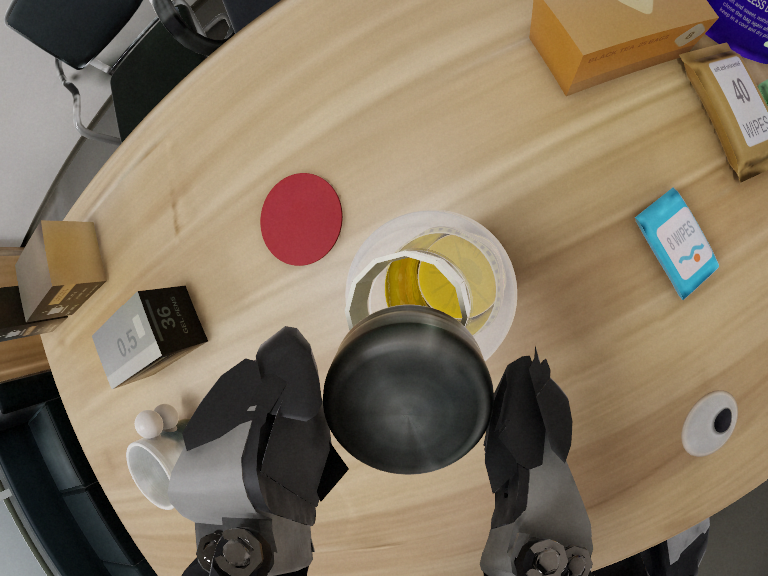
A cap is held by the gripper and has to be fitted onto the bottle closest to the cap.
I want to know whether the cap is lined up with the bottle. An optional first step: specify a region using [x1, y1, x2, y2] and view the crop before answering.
[190, 170, 550, 530]
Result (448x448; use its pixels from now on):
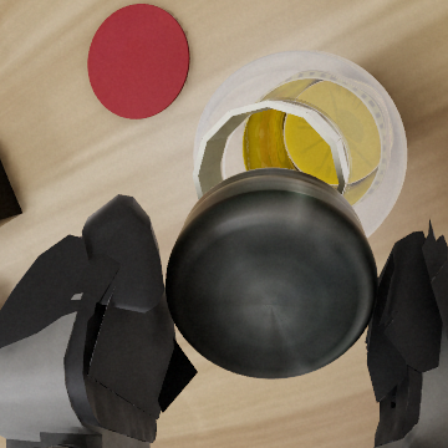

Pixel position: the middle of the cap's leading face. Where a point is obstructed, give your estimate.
(272, 257)

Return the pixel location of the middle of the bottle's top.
(265, 179)

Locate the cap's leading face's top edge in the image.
(273, 166)

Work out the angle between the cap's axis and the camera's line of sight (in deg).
26.0°

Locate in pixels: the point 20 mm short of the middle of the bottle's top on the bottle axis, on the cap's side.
(241, 196)

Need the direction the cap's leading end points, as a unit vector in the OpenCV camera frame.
[0.07, -0.22, 0.97]

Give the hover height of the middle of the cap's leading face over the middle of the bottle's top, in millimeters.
5.7 mm

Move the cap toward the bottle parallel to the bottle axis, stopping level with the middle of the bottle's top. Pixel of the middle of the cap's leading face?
(277, 249)

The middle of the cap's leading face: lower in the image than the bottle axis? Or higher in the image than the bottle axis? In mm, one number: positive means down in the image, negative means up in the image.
16.4

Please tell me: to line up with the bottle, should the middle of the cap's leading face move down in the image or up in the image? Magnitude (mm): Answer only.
up, 16.4 mm

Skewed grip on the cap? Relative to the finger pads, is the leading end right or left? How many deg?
right, 0.8°

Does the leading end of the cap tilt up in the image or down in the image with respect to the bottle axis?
up

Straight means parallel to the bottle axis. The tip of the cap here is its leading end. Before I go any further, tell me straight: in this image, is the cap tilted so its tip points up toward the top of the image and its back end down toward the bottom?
Yes

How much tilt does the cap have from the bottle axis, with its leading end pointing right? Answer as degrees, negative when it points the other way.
-11.8

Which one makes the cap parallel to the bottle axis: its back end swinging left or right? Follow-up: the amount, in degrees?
left, 11.8°
